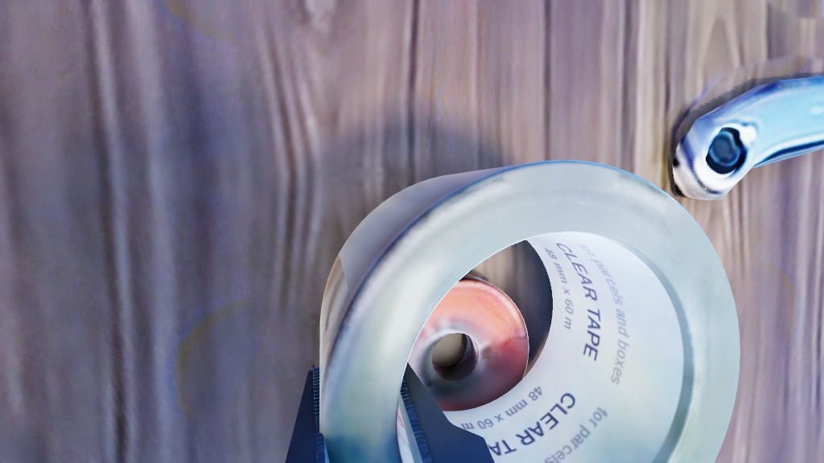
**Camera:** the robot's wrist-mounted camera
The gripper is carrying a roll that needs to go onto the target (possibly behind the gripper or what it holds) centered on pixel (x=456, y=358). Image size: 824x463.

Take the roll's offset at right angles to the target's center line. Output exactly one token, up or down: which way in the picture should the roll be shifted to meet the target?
down
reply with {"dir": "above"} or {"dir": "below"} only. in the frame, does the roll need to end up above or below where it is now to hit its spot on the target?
{"dir": "below"}
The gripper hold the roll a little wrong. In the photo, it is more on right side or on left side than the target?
Right side
